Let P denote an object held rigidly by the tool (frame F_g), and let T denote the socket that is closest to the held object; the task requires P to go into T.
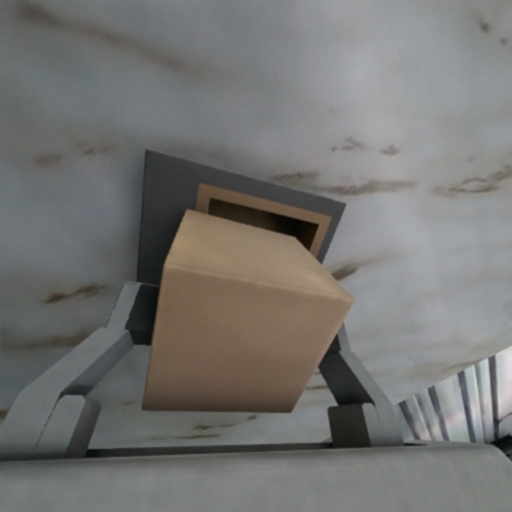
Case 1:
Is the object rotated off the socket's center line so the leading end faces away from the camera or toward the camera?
toward

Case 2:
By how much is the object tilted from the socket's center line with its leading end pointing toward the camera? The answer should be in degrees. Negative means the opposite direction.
2

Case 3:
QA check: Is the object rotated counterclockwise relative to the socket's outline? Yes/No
No

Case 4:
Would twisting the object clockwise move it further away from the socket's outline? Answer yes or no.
Yes

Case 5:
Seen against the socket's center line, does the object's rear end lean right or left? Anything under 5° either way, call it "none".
none

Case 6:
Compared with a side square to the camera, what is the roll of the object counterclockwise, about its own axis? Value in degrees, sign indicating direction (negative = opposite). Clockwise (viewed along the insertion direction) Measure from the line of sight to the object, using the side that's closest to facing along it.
-20

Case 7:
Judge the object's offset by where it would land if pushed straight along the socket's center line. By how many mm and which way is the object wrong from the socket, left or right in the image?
14.1 mm left

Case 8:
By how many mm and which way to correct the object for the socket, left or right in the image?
14.1 mm right

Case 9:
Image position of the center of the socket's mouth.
(253, 262)

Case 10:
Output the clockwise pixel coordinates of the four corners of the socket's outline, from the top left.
(209, 197), (319, 223), (286, 311), (191, 299)

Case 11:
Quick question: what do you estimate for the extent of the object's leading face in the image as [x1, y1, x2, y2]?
[168, 208, 295, 318]

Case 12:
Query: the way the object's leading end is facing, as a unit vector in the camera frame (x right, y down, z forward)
[-0.16, -0.42, 0.89]

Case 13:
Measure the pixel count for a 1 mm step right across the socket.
1.7

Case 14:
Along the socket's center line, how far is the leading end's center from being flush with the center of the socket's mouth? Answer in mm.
1.5 mm

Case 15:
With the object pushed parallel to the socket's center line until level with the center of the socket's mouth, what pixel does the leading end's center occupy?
(230, 270)

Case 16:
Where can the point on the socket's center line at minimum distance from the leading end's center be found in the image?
(253, 263)
